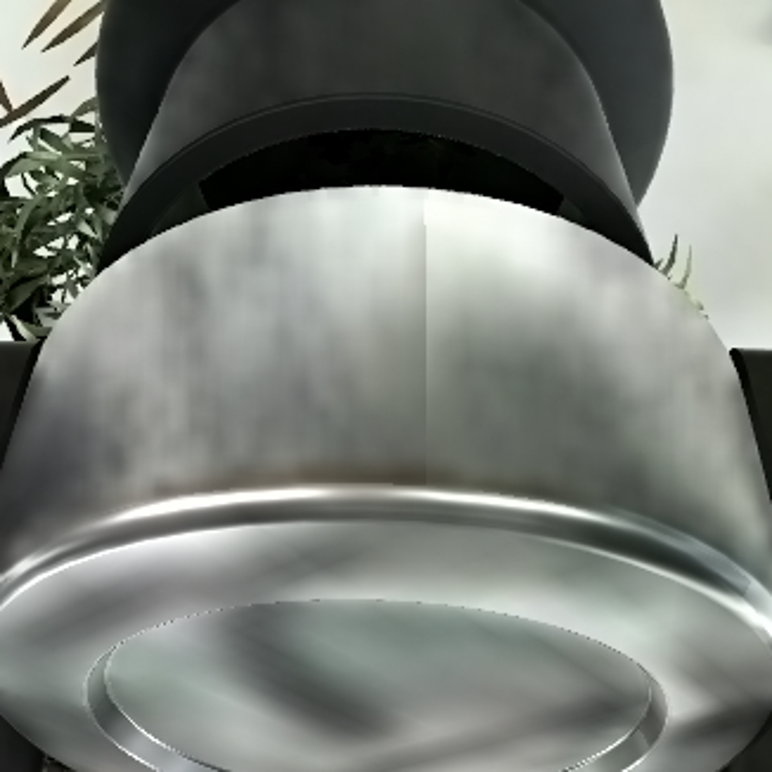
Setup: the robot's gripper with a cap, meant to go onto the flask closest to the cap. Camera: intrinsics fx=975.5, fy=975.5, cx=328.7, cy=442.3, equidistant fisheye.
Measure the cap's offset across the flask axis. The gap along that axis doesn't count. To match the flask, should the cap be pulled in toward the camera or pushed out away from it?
Pulled in
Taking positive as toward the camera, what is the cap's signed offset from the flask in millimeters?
-3 mm
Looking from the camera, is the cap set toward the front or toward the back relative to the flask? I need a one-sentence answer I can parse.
It is set toward the back.
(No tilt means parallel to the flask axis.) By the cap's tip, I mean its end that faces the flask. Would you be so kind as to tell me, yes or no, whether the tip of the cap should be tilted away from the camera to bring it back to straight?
Yes
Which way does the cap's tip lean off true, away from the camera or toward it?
Toward
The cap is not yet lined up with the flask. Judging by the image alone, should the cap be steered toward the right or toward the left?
Toward the left
